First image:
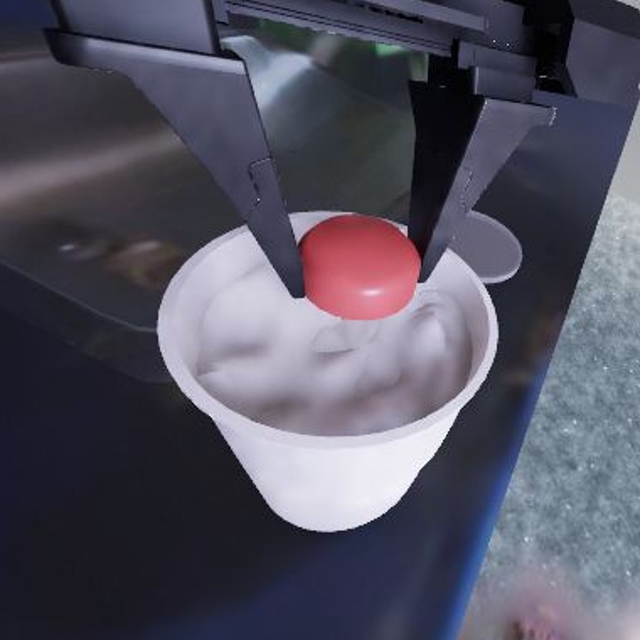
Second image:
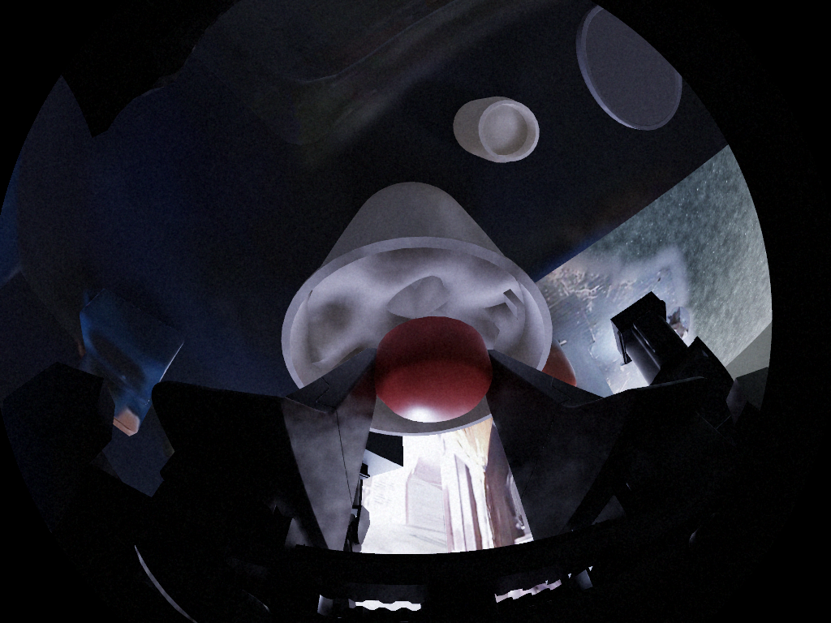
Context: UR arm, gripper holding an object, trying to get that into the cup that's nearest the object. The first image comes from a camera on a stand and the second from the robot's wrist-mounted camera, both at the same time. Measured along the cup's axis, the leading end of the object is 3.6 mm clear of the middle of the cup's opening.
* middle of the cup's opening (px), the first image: [354, 303]
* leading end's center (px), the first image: [360, 278]
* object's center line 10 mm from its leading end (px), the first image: [362, 258]
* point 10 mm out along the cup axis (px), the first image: [356, 284]
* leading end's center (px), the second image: [431, 359]
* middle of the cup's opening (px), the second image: [418, 368]
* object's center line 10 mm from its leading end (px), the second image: [433, 380]
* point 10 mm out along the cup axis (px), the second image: [419, 388]
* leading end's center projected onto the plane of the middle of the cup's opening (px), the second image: [430, 353]
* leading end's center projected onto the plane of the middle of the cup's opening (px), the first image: [360, 285]
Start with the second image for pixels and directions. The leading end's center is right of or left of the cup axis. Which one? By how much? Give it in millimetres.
5 mm right
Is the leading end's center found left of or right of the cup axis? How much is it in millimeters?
5 mm right
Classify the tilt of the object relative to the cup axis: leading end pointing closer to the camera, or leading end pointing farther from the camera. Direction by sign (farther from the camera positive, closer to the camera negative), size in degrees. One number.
-1
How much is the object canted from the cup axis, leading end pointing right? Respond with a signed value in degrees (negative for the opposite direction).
+1
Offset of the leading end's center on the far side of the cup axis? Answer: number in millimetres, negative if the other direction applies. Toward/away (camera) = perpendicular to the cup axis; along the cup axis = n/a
-8
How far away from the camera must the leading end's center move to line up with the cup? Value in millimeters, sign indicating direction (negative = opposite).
+8
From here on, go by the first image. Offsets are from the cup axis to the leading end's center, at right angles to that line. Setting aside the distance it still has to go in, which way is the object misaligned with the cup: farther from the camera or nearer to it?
Farther
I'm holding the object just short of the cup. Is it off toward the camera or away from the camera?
It's off away from the camera.
